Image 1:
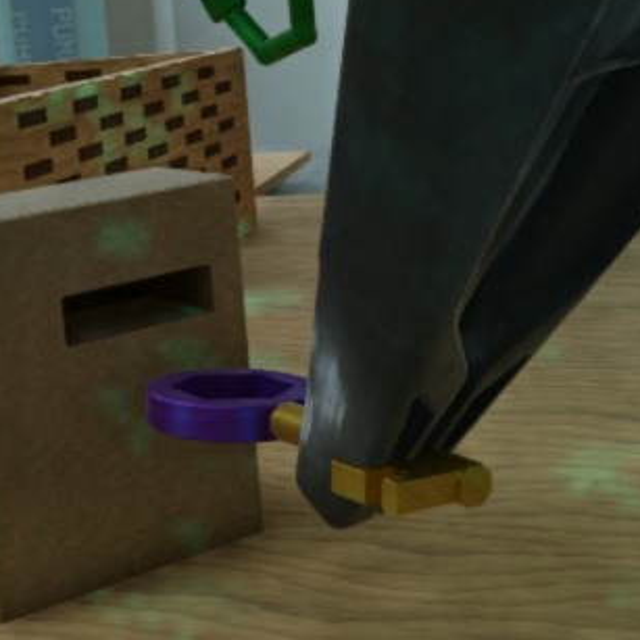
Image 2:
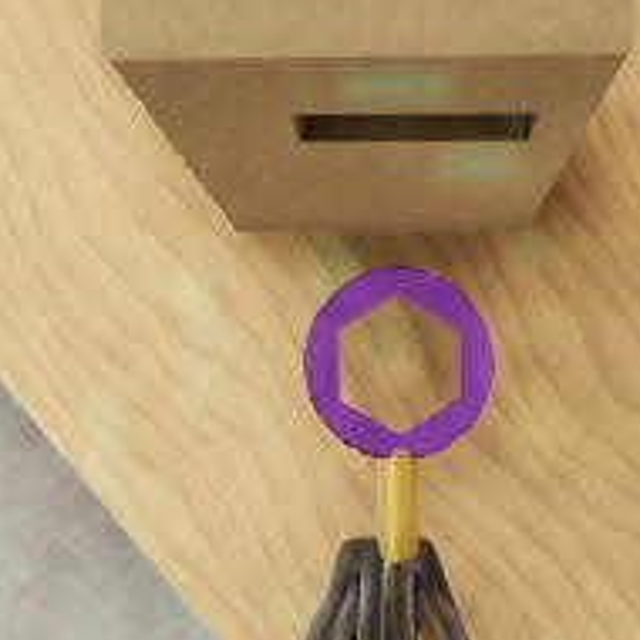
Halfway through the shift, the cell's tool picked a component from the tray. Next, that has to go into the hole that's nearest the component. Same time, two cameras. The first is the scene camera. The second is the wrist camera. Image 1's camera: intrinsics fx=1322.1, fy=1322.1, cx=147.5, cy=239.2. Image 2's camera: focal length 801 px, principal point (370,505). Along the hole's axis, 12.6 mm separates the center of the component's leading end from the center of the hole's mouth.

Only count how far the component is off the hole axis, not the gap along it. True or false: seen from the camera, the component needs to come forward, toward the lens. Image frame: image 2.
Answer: True

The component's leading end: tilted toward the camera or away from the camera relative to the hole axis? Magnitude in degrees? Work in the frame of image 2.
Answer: Away, 0.7 degrees

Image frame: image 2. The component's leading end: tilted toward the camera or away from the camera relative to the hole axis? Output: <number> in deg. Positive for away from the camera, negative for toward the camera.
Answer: 0.7

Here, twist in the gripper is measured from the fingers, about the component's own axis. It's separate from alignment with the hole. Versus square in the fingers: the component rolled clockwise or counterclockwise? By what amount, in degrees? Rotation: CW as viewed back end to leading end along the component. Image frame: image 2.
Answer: Clockwise, 7.0 degrees

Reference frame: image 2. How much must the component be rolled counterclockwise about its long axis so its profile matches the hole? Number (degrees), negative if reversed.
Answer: 6.6

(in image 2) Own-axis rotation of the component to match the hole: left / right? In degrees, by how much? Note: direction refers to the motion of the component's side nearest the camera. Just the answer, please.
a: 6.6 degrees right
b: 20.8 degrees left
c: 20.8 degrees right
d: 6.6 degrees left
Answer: d
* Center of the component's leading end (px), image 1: (185,387)
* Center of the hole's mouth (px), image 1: (140,304)
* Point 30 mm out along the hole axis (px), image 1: (266,341)
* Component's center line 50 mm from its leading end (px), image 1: (454,479)
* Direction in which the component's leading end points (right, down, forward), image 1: [-0.53, -0.09, 0.85]
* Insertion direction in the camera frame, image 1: [-0.52, -0.11, 0.85]
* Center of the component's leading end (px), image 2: (397,271)
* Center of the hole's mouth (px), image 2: (413,128)
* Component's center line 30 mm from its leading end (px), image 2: (397,528)
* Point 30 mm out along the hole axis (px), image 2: (411,418)
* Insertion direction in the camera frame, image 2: [0.01, -1.00, -0.07]
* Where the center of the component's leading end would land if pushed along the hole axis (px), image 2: (398,160)
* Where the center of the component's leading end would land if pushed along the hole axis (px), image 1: (137,369)
